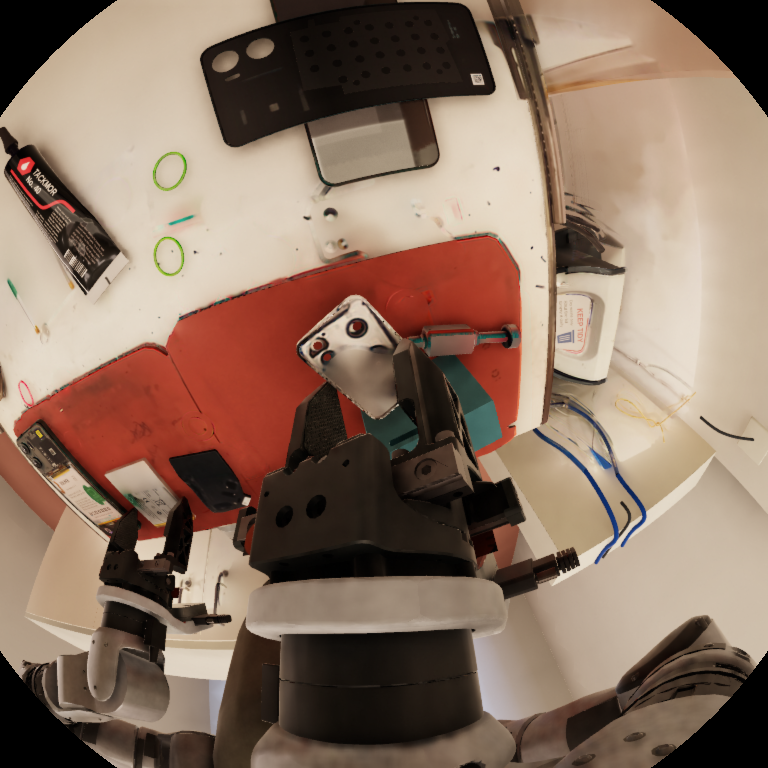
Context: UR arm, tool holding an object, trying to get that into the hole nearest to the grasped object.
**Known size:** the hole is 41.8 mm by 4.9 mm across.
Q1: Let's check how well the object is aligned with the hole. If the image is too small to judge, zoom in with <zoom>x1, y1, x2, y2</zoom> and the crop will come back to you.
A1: <zoom>290, 210, 550, 470</zoom>
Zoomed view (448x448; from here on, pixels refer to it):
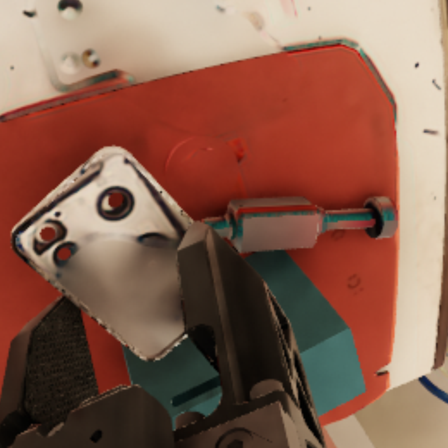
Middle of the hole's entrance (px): (227, 376)
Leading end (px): (198, 324)
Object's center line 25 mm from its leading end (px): (149, 276)
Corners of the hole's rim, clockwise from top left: (170, 398), (280, 344), (285, 352), (173, 408)
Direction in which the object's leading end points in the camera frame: [0.60, 0.57, 0.57]
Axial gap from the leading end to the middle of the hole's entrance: 25 mm
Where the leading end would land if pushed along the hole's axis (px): (225, 376)
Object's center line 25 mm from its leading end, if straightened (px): (166, 262)
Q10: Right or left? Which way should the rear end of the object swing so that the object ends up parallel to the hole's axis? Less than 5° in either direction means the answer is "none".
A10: Right
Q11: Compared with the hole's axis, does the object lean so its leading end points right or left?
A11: Right
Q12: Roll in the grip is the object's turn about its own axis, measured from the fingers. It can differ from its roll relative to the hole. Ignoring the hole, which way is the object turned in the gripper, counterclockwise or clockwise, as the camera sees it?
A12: It's turned counterclockwise in the gripper.
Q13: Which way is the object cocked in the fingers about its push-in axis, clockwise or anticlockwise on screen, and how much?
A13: anticlockwise, 15°
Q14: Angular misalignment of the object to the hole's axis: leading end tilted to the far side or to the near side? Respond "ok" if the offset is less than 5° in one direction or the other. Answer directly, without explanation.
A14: ok
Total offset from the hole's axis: 1 mm
